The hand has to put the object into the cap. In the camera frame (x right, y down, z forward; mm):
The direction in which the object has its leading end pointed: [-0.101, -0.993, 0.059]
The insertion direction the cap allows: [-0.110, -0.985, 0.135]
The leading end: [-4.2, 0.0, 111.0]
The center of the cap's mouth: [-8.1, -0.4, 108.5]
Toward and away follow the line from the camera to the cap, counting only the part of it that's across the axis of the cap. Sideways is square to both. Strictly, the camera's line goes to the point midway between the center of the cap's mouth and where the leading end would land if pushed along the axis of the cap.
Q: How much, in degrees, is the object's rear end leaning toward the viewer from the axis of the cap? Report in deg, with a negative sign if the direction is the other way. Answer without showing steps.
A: -4
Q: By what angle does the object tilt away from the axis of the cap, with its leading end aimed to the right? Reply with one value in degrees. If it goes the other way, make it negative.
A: 0
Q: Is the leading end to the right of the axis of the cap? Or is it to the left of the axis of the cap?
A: Right
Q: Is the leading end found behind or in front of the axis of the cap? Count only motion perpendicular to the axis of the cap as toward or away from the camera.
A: Behind
